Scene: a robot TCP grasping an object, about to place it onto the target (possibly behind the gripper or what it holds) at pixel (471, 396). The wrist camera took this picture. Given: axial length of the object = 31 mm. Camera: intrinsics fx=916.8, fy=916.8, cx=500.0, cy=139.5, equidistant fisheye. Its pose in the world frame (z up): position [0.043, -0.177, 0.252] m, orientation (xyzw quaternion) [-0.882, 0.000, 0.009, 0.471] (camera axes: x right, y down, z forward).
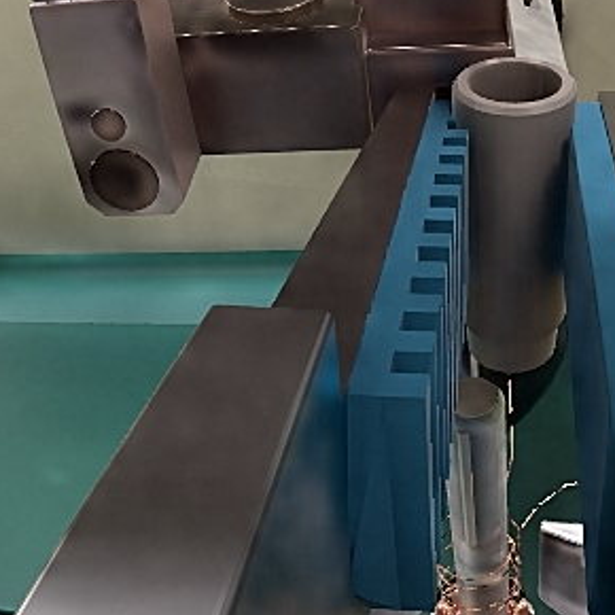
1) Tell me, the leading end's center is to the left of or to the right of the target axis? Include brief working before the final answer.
Leading end at [511, 342], target at [471, 396]
Gap along the axis ≈ 6.9 mm
Pushed straight on, it lands at [512, 385]
Its miss has a component of 41.2 px right
Scale that way ≈ 9.08 px/mm
Offset = 41.2 / 9.08 = 4.5 mm
Answer: right

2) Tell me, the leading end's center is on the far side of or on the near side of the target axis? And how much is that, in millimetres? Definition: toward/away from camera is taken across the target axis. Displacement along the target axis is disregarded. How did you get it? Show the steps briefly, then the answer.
Leading end at [511, 342], target at [471, 396]
Gap along the axis ≈ 6.9 mm
Pushed straight on, it lands at [512, 385]
Its miss has a component of 9.7 px to the far side
Scale that way ≈ 6.82 px/mm
Offset = 9.7 / 6.82 = 1.4 mm
Answer: far side, 1.4 mm

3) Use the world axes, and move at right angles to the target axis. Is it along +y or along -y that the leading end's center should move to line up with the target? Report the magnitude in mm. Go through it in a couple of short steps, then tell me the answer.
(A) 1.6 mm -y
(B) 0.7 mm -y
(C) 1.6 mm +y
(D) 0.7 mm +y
Move right ≈ -4.5 mm, along [1.00, 0.04, 0.00]
Move to the far side ≈ -1.4 mm, along [-0.04, 1.00, 0.00]
y: -4.5 × 0.04 + -1.4 × 1.0 = -1.6 mm
Answer: A

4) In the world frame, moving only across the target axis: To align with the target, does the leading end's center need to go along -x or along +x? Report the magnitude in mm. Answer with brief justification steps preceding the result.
Move right ≈ -4.5 mm, along [1.00, 0.04, 0.00]
Move to the far side ≈ -1.4 mm, along [-0.04, 1.00, 0.00]
x: -4.5 × 1.0 + -1.4 × -0.04 = -4.4 mm
Answer: -x, 4.4 mm

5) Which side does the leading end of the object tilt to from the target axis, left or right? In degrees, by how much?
left, 1°

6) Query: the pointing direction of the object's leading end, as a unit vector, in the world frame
[-0.02, -0.07, -1.00]

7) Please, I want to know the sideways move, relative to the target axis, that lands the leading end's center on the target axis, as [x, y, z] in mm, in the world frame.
[-4.5, -1.6, 0.0]

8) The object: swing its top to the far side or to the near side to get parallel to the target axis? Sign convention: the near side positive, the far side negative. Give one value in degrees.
+4

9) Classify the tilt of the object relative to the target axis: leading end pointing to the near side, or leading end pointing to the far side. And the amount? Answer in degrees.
near side, 4°
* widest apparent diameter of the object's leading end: 88 px
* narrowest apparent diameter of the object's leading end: 59 px
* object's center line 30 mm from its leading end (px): [514, 86]
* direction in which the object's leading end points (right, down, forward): [0.00, 0.87, 0.49]
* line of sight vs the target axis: 40°
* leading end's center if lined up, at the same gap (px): [468, 353]
